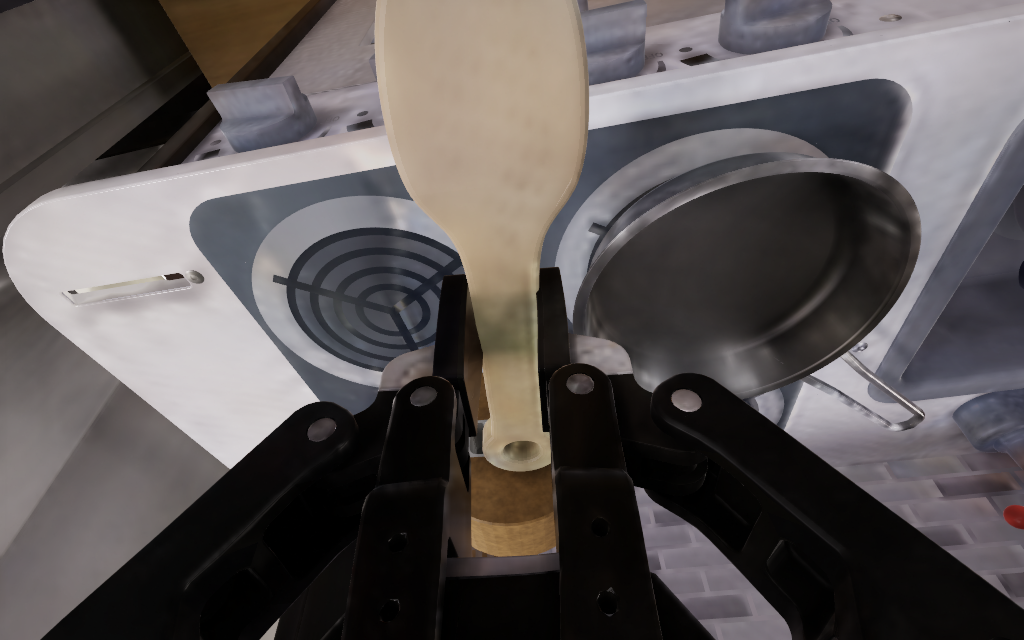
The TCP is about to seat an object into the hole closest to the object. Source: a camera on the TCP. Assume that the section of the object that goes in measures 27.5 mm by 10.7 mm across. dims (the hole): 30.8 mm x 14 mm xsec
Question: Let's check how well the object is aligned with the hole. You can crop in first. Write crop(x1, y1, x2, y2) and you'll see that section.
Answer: crop(370, 250, 690, 570)
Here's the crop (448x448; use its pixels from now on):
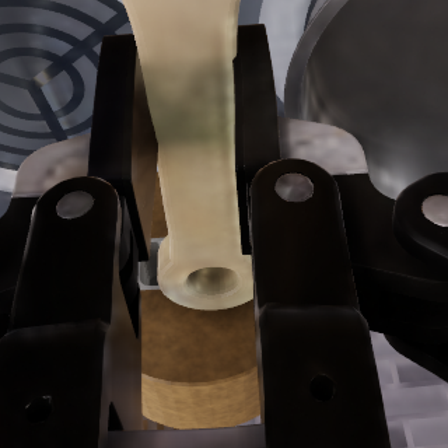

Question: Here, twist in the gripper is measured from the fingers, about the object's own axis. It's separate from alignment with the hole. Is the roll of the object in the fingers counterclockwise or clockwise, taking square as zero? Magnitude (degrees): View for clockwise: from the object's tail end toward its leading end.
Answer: 0°

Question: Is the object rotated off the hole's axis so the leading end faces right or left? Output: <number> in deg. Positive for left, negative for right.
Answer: 1

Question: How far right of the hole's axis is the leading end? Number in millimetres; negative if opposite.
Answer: 4.0

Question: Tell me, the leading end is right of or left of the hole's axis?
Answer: Right

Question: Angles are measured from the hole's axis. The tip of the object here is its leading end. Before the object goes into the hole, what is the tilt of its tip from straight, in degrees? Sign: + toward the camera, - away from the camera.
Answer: +3°

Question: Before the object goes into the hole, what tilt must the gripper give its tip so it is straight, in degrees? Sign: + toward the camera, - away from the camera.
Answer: -3°

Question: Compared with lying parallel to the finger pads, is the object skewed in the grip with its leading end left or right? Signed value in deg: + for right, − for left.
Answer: 0

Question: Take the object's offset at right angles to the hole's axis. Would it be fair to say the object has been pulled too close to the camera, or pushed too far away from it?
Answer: pulled

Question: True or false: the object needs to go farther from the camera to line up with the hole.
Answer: True
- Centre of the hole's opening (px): (195, 260)
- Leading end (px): (214, 295)
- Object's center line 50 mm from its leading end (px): (202, 169)
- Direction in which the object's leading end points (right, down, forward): [0.07, 0.74, 0.67]

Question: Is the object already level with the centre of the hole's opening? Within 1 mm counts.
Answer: Yes
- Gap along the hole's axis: 0.8 mm
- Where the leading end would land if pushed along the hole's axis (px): (215, 296)
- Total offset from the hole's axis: 12.4 mm
